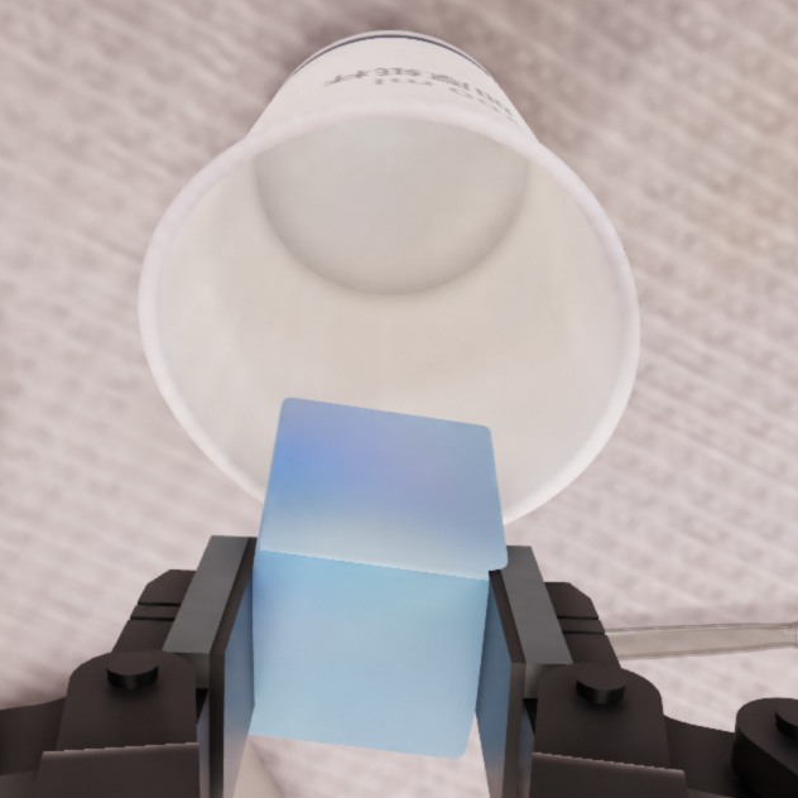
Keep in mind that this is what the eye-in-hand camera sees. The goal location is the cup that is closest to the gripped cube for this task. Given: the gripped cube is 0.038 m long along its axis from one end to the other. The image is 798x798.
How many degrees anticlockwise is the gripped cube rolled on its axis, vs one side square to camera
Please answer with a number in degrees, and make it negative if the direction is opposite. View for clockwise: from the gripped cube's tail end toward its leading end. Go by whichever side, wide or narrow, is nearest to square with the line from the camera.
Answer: -7
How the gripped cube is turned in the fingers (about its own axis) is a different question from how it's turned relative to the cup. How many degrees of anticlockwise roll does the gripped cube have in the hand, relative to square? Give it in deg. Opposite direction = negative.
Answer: -7
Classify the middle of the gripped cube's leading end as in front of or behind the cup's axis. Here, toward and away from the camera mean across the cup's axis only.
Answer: Behind
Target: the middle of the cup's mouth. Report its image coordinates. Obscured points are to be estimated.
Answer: (389, 347)
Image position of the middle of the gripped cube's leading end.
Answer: (371, 493)
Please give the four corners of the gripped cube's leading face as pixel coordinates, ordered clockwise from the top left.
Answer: (283, 392), (492, 423), (452, 585), (259, 559)
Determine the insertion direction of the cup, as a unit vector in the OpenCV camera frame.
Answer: [-0.02, -0.48, 0.88]
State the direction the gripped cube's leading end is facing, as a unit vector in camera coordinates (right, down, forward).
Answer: [-0.01, -0.48, 0.88]
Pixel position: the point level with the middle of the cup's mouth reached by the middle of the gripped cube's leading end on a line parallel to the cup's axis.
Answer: (372, 481)
